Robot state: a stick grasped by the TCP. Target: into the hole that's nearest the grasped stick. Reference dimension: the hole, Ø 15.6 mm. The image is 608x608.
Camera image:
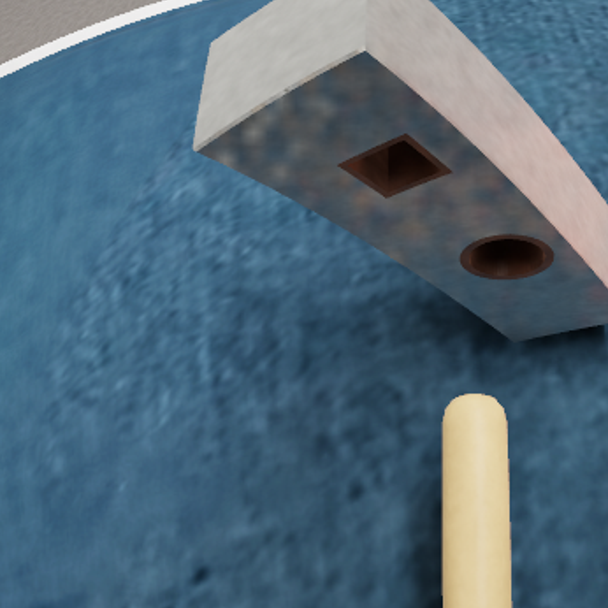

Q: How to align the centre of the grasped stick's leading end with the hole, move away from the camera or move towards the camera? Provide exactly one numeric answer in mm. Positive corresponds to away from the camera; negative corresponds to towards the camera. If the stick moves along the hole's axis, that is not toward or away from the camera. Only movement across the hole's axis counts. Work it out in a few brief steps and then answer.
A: Leading end at (474, 397), hole at (506, 258)
Gap along the axis ≈ 30.1 mm
Pushed straight in, it lands at (468, 278)
Its miss has a component of 18.5 px away from the camera
Scale that way ≈ 2.25 px/mm
Offset = 18.5 / 2.25 = 8.2 mm
Answer: -8.2
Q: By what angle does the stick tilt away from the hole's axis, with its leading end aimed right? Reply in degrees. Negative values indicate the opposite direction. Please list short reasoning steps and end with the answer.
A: Leading end at (474, 397)
30 mm back along its center line: (476, 532)
If it were straight, that would be at (480, 532)
The difference has a component of 3.8 px left
At about 4.97 px/mm, that's 3.8 / 4.97 = 0.8 mm
Its rear end leans asin(0.8 / 30) = 2° that way, so its leading end points right
Answer: +2
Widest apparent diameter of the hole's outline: 76 px
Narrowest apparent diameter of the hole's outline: 37 px
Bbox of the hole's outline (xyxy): [468, 239, 545, 275]
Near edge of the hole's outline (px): (506, 239)
